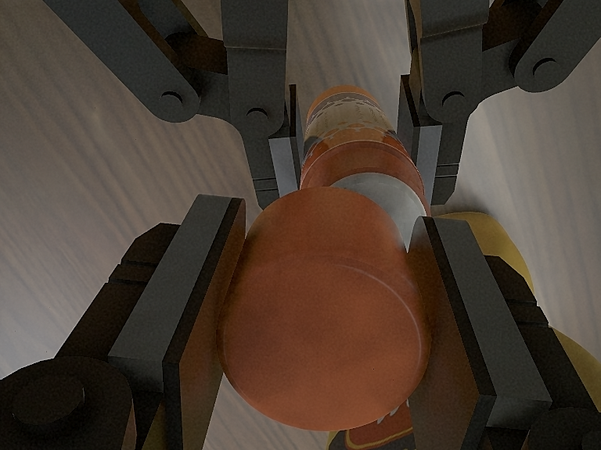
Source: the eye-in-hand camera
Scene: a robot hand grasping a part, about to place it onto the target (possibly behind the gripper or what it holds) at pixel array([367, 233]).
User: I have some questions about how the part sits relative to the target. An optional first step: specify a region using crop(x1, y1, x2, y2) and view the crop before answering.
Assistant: crop(170, 70, 510, 410)
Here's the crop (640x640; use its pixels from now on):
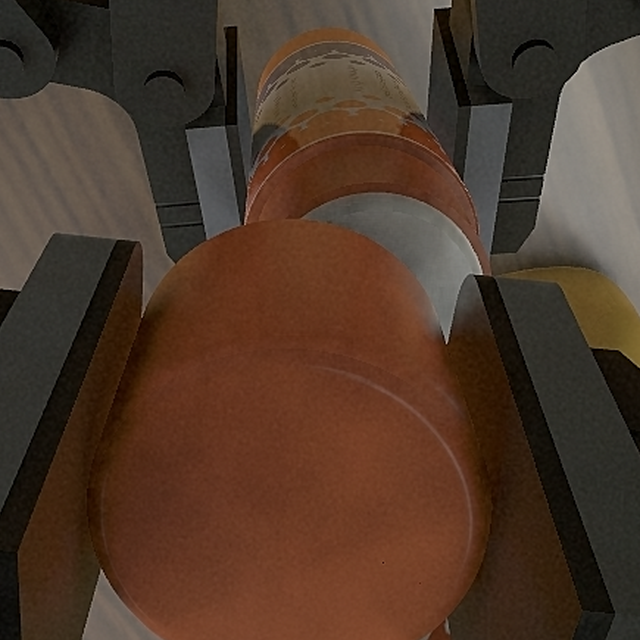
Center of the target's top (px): [372, 307]
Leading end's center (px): [289, 364]
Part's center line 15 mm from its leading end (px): [288, 453]
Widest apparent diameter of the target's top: 226 px
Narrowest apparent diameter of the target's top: 202 px
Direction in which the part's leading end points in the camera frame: [0.05, -0.38, 0.93]
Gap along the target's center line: 13 mm
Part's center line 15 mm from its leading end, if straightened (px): [289, 456]
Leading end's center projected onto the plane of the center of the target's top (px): [289, 306]
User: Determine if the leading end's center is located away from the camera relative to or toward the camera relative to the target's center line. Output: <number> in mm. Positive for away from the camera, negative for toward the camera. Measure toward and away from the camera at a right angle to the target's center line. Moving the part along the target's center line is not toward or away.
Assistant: -1
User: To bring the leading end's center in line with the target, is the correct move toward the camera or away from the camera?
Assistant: Away
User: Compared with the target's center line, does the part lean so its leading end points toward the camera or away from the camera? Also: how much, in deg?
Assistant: Away, 1.2°
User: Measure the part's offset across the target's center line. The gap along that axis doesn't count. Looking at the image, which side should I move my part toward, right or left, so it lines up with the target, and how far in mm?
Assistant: Right, 8 mm
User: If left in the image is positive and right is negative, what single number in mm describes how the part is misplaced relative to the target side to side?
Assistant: +8 mm
